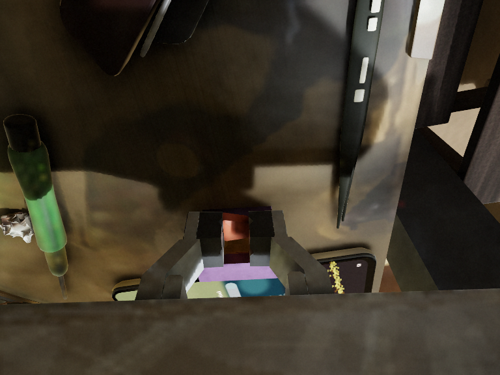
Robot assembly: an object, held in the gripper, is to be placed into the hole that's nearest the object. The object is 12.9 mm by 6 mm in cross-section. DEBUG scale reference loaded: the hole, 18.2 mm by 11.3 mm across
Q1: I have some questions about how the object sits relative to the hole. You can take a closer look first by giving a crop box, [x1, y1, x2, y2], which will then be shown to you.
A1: [170, 190, 270, 290]
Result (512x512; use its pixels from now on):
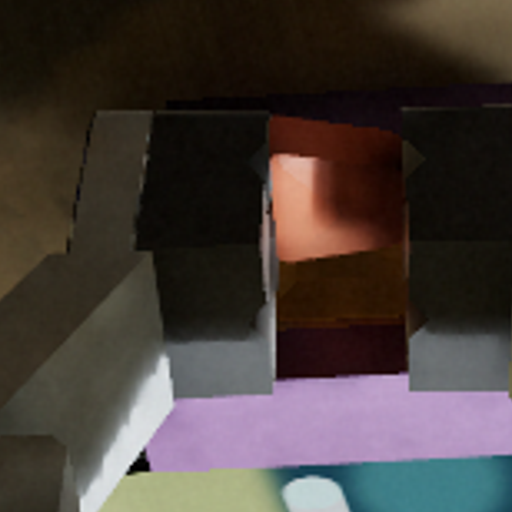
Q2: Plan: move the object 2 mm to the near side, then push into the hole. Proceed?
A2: Not yet. Twist the object 7° clockwise, as seen from its back end. Then make that move, and slide it straight in.
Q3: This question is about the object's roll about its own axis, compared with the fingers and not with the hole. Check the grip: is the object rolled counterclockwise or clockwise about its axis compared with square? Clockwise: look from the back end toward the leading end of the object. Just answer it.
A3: counterclockwise
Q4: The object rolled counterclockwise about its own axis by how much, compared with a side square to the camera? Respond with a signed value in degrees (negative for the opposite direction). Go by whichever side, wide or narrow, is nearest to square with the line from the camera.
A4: 1
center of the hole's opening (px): (363, 266)
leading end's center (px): (340, 235)
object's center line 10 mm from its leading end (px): (330, 158)
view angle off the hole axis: 39°
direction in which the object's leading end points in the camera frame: [0.06, 0.75, 0.65]
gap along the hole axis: 2 mm
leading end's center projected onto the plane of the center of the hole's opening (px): (342, 251)
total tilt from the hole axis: 1°
